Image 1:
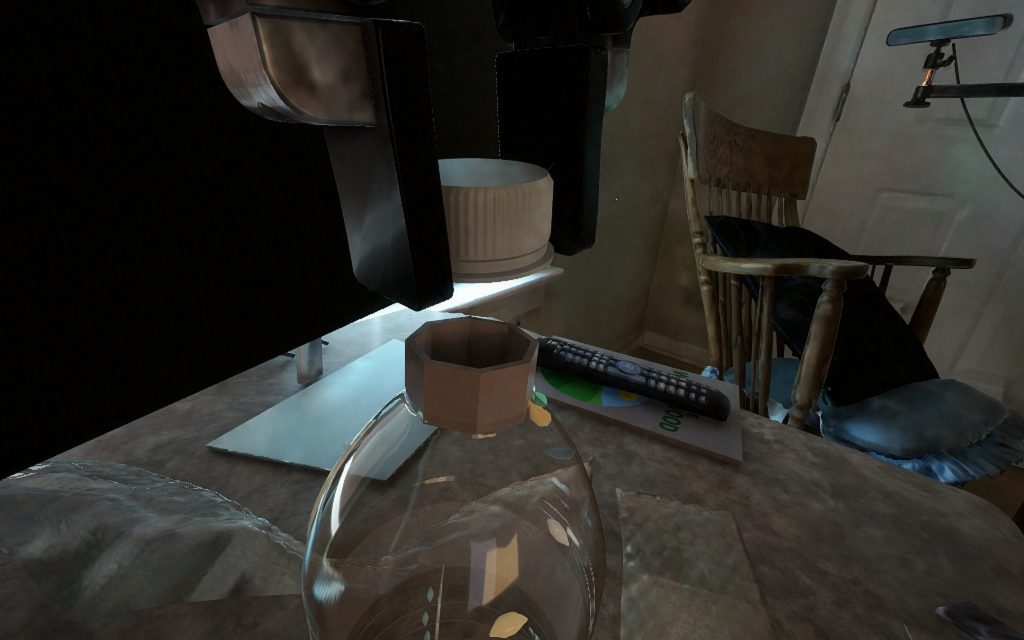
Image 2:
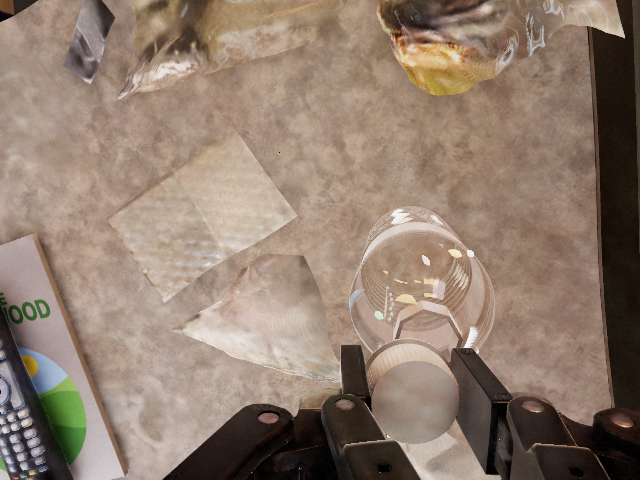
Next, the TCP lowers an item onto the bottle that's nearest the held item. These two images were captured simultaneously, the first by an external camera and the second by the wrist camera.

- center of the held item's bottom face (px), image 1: (476, 252)
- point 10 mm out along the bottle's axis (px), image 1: (477, 288)
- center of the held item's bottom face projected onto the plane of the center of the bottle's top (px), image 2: (405, 365)
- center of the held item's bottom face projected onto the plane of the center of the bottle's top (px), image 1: (472, 316)
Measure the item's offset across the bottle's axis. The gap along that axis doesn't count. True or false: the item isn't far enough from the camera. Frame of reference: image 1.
False
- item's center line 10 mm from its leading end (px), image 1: (474, 201)
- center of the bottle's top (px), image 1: (474, 340)
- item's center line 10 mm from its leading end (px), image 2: (411, 394)
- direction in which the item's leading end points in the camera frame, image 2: [0.00, -0.12, 0.99]
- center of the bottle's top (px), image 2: (427, 342)
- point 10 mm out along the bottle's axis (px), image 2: (429, 352)
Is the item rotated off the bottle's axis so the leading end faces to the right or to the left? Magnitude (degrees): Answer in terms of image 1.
5° right
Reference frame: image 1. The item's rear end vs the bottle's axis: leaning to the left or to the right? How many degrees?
5° left
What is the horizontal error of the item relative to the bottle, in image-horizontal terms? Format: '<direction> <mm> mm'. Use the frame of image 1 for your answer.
left 0.7 mm
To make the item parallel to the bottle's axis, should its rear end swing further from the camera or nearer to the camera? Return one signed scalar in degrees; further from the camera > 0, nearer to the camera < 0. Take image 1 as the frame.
8
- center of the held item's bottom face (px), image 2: (406, 381)
